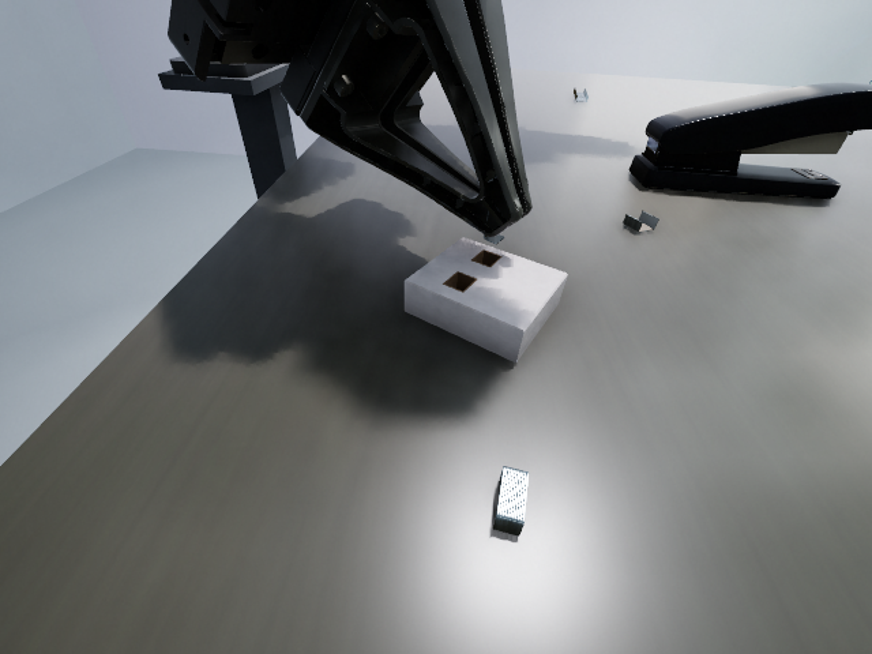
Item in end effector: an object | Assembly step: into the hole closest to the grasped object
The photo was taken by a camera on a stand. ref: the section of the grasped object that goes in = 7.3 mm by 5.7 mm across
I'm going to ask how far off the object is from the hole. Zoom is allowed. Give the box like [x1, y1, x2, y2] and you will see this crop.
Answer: [430, 190, 570, 330]
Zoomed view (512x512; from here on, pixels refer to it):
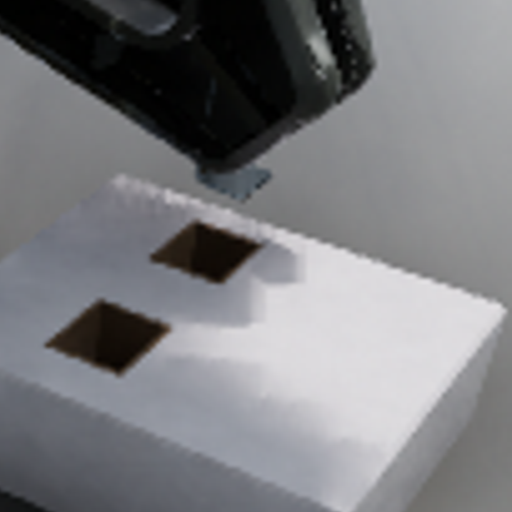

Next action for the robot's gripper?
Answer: Swing the object's top 5.4° to the left and 2.4° nearer to the camera, pivoting on its leading end. Roll it 2.0° clockwise, as seen from its top. Move the object 1.3 mm to the left and 3.1 mm nearer to the camera. Then guide it straight in.

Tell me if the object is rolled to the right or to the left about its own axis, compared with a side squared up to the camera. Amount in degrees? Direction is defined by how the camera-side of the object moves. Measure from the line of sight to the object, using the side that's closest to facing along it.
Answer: Hard to tell from this view: probably between 39.0° left and 8.0° left. A closer look or another angle would help.
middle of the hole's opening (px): [207, 251]
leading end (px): [232, 180]
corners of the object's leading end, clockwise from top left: [191, 182], [223, 158], [272, 177], [242, 202]
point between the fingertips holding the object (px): [297, 126]
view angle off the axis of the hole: 60.0°
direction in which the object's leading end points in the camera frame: [-0.15, 0.77, 0.63]
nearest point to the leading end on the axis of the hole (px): [216, 193]
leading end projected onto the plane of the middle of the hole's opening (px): [223, 238]
